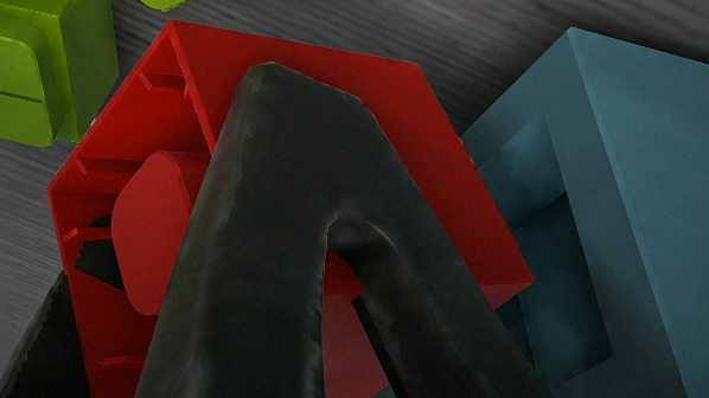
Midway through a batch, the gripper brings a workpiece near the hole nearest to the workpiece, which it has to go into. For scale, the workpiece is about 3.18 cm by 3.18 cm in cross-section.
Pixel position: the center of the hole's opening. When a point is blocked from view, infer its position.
(497, 277)
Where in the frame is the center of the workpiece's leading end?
(417, 231)
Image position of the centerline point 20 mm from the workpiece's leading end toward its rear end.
(305, 231)
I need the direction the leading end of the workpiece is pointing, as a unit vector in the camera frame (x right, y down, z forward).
[0.76, 0.13, 0.64]
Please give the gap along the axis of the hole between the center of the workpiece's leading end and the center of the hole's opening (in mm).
13.4
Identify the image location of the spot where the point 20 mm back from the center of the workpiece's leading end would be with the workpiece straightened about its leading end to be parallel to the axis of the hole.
(280, 208)
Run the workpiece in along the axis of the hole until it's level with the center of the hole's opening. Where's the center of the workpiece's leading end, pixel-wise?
(500, 245)
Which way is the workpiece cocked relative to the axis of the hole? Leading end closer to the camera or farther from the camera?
Farther
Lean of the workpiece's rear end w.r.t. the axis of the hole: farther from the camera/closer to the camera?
Closer
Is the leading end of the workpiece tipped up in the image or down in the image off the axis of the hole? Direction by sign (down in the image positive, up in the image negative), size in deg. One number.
-7
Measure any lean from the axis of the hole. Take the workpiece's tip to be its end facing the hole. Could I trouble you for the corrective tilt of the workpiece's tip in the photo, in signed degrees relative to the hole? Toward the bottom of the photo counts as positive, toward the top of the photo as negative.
+7°
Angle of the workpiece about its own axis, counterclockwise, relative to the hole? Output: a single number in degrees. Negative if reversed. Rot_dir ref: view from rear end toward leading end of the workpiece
+6
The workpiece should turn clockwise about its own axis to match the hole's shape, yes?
Yes
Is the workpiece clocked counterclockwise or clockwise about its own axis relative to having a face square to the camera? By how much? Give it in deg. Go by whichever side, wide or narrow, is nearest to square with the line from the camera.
31 deg counterclockwise
